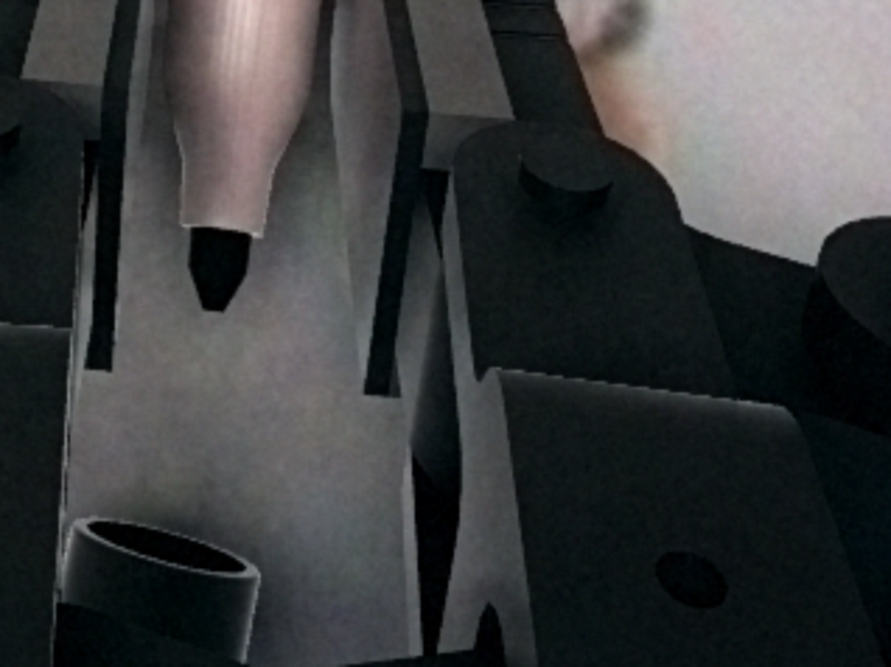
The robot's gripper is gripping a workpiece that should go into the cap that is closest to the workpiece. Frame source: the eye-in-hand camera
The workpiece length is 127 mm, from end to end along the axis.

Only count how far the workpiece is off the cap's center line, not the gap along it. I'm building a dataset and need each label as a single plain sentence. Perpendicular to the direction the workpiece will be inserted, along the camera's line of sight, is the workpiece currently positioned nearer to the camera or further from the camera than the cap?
It is positioned nearer to the camera.
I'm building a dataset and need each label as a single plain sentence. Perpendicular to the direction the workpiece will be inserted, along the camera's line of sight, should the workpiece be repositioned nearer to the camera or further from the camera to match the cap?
It should be repositioned further from the camera.
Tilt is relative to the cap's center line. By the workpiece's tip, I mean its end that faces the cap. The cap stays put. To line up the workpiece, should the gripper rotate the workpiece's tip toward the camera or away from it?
Rotate the tip 3.0° away from the camera.
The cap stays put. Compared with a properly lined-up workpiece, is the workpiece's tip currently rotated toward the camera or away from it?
The tip is rotated 3.0° toward the camera.
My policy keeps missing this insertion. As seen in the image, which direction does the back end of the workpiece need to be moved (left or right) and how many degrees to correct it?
Right, 5.8 degrees
